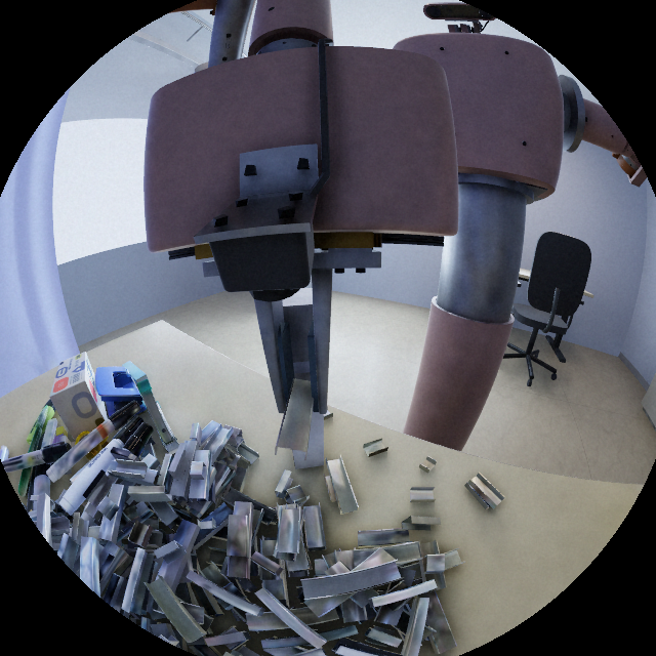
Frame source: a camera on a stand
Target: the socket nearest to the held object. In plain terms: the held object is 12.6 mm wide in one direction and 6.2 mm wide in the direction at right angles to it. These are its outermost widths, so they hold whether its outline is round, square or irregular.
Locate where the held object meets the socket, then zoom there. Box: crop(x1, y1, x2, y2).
crop(240, 340, 350, 450)
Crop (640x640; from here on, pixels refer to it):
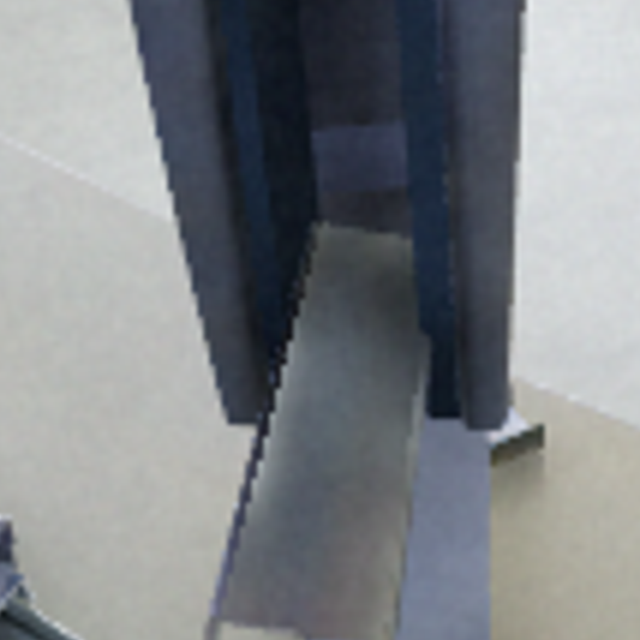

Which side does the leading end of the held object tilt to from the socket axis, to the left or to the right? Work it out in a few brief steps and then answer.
Leading end at (374, 259)
30 mm back along its center line: (332, 476)
If it were straight, that would be at (426, 484)
The difference has a component of 89.5 px to the left
At about 12.94 px/mm, that's 89.5 / 12.94 = 6.9 mm
Its back end leans asin(6.9 / 30) = 13° that way, so its leading end points to the right
Answer: right

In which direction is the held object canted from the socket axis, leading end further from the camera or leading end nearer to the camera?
further

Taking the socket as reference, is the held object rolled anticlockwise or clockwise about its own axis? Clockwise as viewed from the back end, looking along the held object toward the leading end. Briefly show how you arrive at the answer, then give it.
Across its leading end, its midline runs from (308, 247) to (440, 270)
Matched to the socket, that would run from (308, 257) to (441, 261)
So it's rolled about 10° clockwise
Answer: clockwise

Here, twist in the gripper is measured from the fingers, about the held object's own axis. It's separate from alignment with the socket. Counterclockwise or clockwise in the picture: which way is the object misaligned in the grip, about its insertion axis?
clockwise
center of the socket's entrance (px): (377, 157)
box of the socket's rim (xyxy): [306, 117, 446, 195]
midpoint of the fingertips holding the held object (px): (376, 351)
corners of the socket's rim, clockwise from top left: (306, 130), (445, 117), (446, 181), (311, 195)
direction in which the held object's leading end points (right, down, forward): [0.03, -0.36, 0.93]
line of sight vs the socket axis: 33 deg
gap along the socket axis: 16.5 mm
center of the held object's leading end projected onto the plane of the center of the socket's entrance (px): (353, 166)
